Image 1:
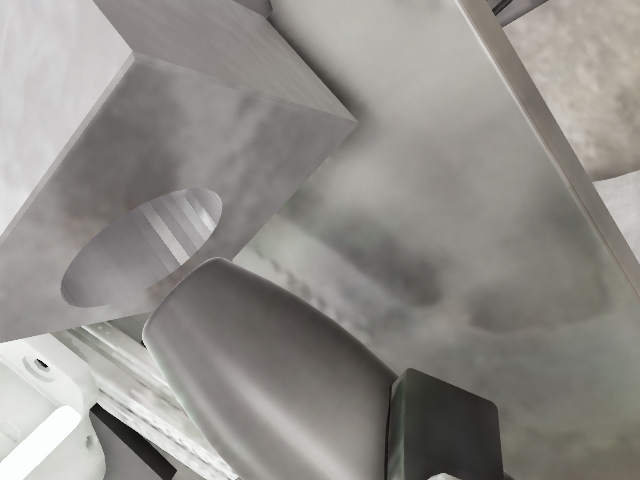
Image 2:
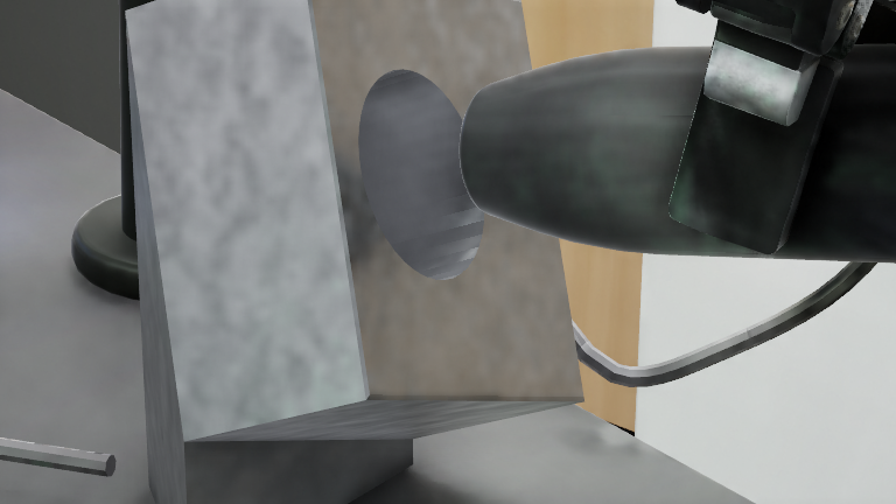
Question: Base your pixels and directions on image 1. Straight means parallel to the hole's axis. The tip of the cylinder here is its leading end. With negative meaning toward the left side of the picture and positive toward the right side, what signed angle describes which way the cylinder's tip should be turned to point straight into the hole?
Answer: +11°

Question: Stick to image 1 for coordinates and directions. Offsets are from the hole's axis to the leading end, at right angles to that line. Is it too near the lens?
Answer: Yes

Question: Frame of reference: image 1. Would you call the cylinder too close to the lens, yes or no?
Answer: Yes

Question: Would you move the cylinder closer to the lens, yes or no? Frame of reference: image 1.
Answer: No

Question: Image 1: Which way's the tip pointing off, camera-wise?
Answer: Toward the camera.

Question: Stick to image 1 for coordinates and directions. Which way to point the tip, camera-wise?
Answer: Away from the camera.

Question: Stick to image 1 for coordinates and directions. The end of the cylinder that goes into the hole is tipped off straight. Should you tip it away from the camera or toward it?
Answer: away
